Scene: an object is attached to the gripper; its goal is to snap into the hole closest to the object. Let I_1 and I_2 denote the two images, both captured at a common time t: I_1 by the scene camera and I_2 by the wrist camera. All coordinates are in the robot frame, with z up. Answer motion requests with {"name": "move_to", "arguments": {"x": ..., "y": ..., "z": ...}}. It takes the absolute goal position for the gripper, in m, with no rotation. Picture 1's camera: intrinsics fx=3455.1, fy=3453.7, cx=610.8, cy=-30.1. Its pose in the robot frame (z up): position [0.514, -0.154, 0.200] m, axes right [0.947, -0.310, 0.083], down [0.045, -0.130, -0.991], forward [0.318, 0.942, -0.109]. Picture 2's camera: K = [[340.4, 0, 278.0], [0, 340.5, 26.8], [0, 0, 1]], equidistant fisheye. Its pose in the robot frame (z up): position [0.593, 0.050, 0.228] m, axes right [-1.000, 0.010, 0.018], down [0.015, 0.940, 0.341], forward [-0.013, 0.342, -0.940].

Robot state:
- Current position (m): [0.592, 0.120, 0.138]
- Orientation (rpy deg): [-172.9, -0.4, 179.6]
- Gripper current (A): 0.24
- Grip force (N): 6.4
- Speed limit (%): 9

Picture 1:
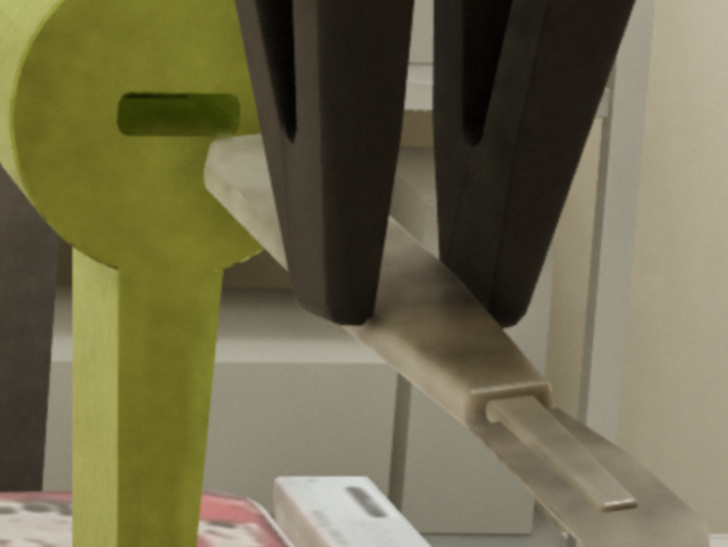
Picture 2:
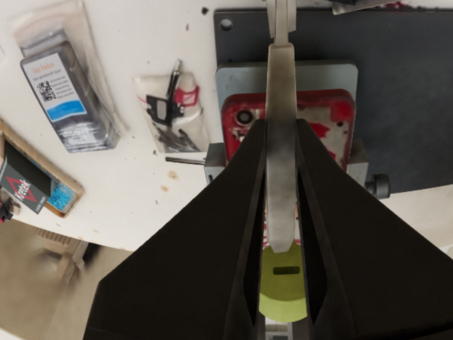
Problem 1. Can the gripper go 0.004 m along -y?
{"name": "move_to", "arguments": {"x": 0.592, "y": 0.116, "z": 0.138}}
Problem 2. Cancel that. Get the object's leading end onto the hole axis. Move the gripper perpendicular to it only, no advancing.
{"name": "move_to", "arguments": {"x": 0.589, "y": 0.120, "z": 0.138}}
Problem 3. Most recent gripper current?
0.24 A
